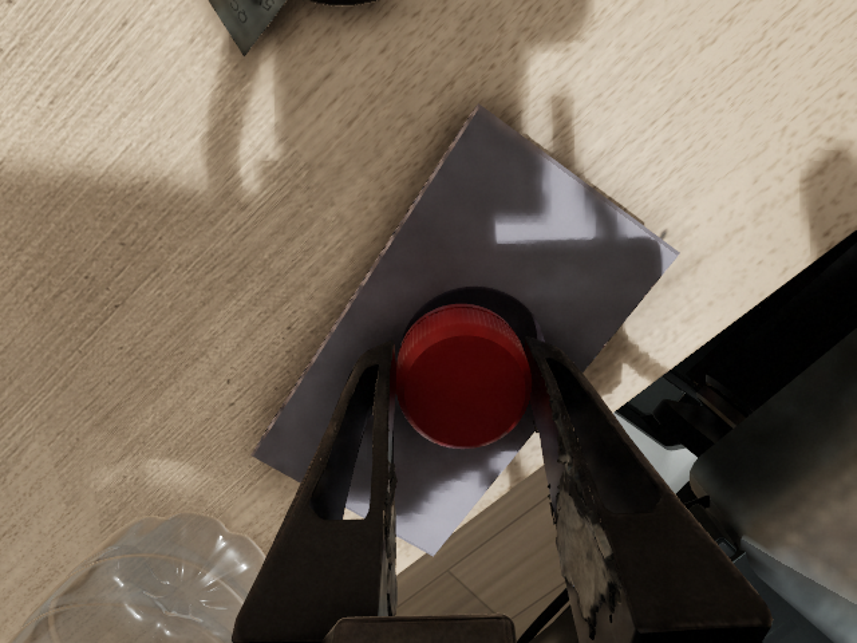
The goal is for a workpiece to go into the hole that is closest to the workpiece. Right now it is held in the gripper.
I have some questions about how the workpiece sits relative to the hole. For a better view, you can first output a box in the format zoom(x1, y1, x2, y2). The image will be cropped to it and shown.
zoom(300, 160, 620, 480)
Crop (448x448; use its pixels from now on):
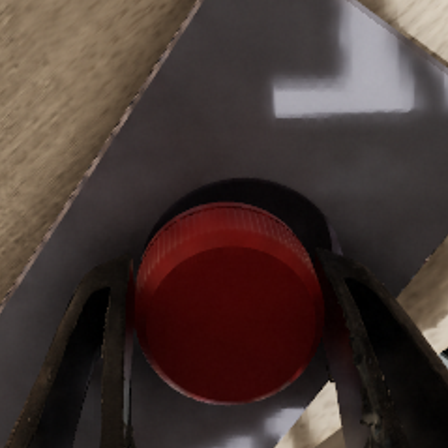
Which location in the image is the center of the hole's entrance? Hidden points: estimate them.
[241, 277]
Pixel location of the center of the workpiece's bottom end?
[224, 285]
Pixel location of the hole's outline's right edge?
[342, 257]
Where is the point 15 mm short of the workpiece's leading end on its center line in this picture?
[230, 321]
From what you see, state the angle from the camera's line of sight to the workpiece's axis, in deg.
22°
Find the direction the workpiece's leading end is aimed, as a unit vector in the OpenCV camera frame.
[0.00, -0.29, 0.96]
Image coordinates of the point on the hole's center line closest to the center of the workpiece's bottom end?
[242, 280]
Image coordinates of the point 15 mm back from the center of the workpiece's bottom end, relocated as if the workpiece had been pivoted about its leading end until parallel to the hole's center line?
[230, 320]
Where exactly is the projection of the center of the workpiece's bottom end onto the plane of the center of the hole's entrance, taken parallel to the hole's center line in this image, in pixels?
[223, 282]
